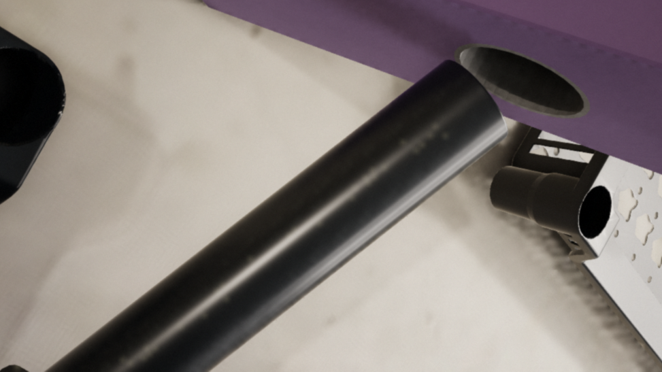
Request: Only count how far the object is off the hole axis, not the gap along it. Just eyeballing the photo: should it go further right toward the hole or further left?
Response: It should go further right.
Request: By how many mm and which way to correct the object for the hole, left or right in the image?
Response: 5.8 mm right
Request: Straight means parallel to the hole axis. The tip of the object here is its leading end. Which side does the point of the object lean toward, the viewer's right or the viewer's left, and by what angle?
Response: The viewer's right, 24.8°
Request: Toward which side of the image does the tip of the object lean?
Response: Right
